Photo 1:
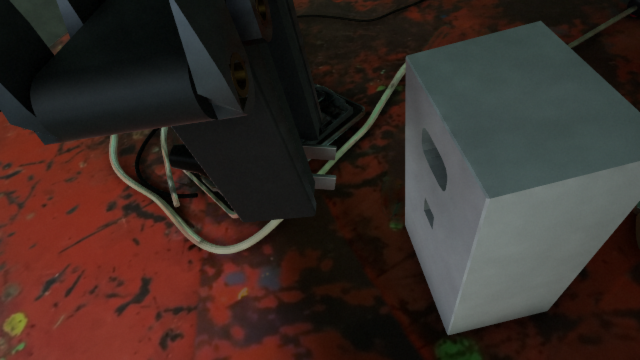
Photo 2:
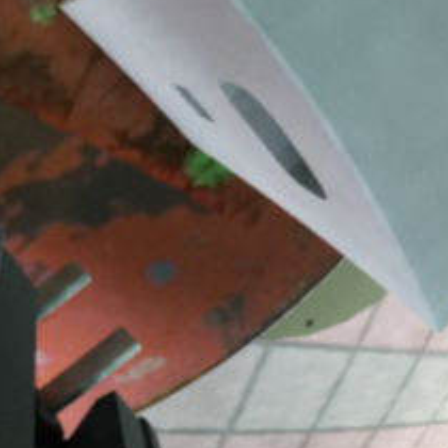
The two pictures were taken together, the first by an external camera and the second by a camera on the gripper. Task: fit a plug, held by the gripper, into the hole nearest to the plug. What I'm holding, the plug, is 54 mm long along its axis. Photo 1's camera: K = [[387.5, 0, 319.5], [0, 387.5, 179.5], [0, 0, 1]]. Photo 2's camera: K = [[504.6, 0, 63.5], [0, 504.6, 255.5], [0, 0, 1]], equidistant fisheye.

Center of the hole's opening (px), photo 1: x=433, y=159
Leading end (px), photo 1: x=335, y=167
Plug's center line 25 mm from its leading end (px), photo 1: x=260, y=162
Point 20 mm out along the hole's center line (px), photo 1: x=376, y=173
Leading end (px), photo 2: x=108, y=304
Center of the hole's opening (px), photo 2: x=274, y=140
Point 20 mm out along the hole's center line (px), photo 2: x=176, y=235
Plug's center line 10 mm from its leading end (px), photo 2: x=50, y=348
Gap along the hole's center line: 33 mm
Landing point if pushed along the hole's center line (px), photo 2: x=283, y=136
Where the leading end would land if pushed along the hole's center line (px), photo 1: x=431, y=143
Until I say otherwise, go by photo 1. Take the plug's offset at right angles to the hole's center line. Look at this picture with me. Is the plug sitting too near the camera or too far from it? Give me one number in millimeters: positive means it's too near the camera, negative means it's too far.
+3 mm
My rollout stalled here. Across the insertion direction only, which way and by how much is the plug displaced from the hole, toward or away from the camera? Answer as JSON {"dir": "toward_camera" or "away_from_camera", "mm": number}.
{"dir": "toward_camera", "mm": 3}
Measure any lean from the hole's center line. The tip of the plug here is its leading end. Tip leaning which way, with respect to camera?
Away from the camera.
